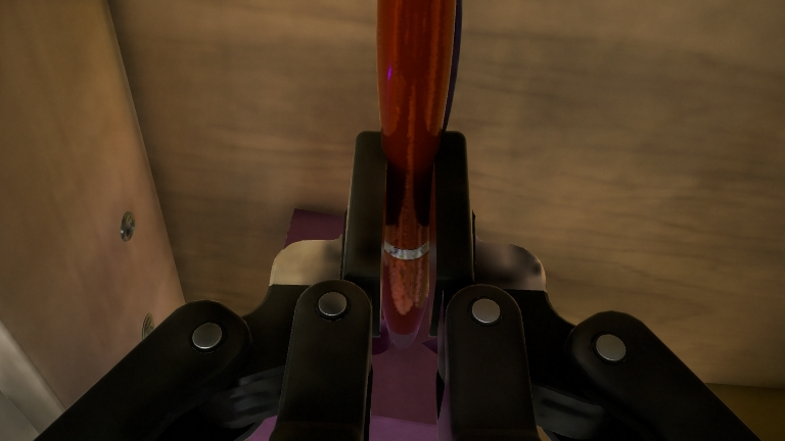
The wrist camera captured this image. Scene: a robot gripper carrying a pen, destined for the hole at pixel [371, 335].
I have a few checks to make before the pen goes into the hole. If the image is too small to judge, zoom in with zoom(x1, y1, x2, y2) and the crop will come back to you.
zoom(310, 251, 500, 441)
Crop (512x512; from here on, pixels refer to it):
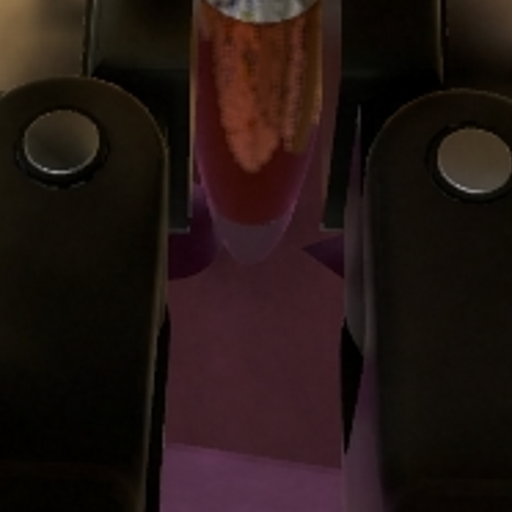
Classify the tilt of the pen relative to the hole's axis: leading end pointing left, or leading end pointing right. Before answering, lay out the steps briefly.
Leading end at (249, 250)
30 mm back along its center line: (255, 108)
If it were straight, that would be at (290, 109)
The difference has a component of 33.5 px left
At about 10.17 px/mm, that's 33.5 / 10.17 = 3.3 mm
Its tail end leans asin(3.3 / 30) = 6° that way, so its leading end points right
=> Right
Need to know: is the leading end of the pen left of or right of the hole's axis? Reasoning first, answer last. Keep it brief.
Leading end at (249, 250), hole at (167, 226)
Gap along the axis ≈ 5.0 mm
Pushed straight in, it lands at (243, 271)
Its miss has a component of 84.4 px right
Scale that way ≈ 8.68 px/mm
Offset = 84.4 / 8.68 = 9.7 mm
=> Right
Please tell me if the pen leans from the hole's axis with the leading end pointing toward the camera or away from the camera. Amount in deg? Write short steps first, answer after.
If it were straight, the pen would be seen about 28° from end-on
It's seen about 27° from end-on
Its tail end leans 28 - 27 = 1° toward the camera, so its leading end points away from the camera
=> 1° away
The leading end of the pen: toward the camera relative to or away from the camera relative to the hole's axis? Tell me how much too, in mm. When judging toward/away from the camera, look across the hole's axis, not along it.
3.1 mm toward
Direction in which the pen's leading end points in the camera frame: [-0.01, 0.62, 0.78]
